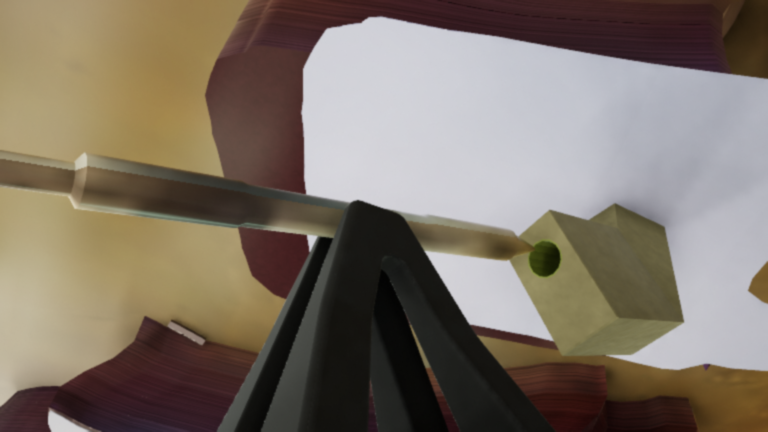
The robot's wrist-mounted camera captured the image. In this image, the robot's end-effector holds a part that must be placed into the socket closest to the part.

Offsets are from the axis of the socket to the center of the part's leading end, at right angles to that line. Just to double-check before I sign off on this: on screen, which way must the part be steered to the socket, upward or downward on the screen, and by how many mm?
Downward, 2.3 mm
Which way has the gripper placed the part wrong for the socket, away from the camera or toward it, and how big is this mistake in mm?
Away from the camera, 3.8 mm.
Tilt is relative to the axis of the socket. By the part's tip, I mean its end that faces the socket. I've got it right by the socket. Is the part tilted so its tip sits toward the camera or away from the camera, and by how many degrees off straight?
Tip toward the camera, 3°
